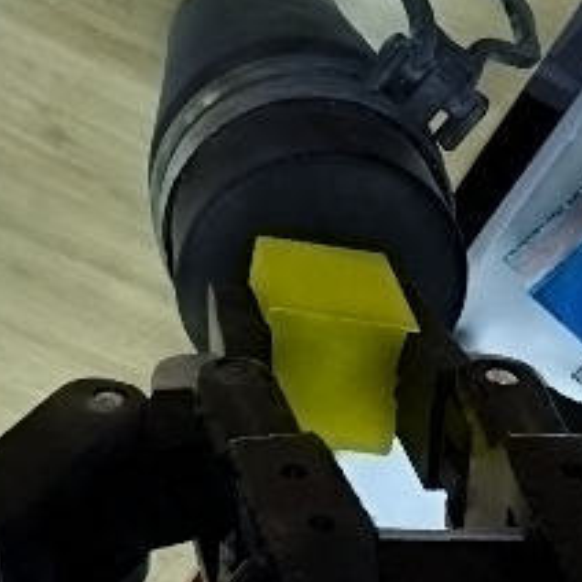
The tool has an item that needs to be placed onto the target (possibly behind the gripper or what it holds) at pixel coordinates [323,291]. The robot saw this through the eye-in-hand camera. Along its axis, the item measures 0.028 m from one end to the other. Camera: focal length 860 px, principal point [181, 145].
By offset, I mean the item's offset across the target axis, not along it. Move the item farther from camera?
Yes

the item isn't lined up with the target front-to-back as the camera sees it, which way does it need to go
back, away from the camera

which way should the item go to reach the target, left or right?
right

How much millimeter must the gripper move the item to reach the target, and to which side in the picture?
3.2 mm to the right

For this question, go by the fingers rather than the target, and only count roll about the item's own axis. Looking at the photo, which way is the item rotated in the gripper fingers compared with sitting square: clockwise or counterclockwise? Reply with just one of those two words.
clockwise

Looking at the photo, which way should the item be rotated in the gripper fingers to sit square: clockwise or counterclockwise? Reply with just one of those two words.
counterclockwise

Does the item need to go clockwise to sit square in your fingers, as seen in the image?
No
